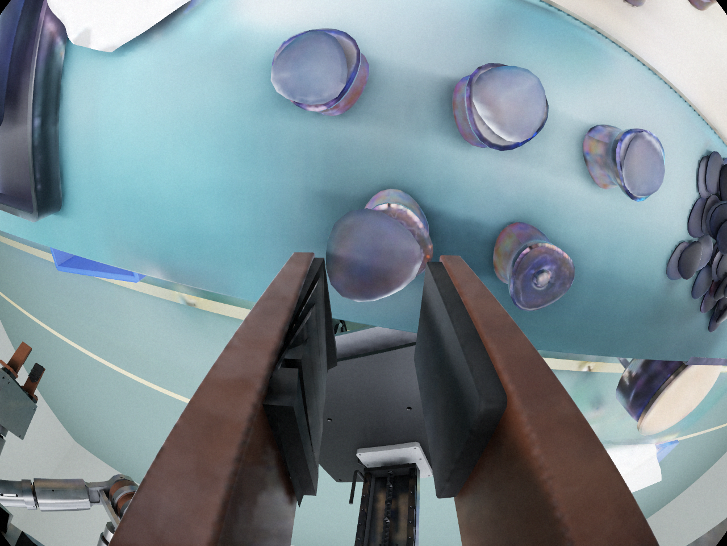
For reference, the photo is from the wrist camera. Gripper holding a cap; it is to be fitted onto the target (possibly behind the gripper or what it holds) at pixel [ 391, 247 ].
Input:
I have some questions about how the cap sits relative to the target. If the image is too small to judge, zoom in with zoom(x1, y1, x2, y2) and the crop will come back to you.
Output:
zoom(310, 130, 510, 330)
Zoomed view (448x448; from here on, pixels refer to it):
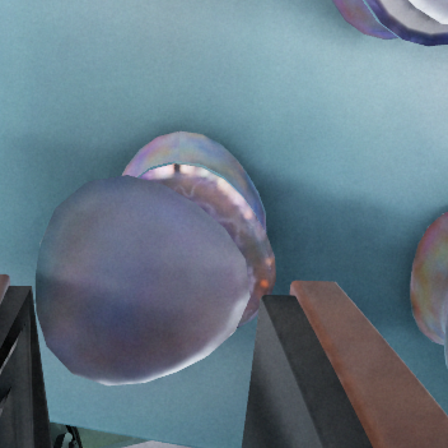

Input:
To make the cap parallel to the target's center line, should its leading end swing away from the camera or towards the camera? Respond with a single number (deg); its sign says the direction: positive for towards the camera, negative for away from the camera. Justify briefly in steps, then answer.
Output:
If it were straight, the cap would be seen about 24° from end-on
It's seen about 17° from end-on
Its back end leans 24 - 17 = 7° towards the camera, so its leading end points away from the camera
Answer: 7

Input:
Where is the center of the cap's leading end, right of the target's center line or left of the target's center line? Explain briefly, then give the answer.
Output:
Leading end at [136, 283], target at [181, 262]
Gap along the axis ≈ 19.6 mm
Pushed straight on, it lands at [151, 219]
Its miss has a component of 36.2 px left
Scale that way ≈ 8.28 px/mm
Offset = 36.2 / 8.28 = 4.4 mm
Answer: Left

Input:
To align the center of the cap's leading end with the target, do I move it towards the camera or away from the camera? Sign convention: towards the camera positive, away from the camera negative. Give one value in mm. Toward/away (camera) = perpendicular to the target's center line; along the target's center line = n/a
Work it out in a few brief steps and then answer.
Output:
Leading end at [136, 283], target at [181, 262]
Gap along the axis ≈ 19.6 mm
Pushed straight on, it lands at [151, 219]
Its miss has a component of 38.5 px towards the camera
Scale that way ≈ 7.8 px/mm
Offset = 38.5 / 7.8 = 4.9 mm
Answer: -4.9
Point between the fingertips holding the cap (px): [146, 411]
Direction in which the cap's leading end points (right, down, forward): [0.00, -0.33, 0.94]
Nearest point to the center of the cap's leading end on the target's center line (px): [174, 337]
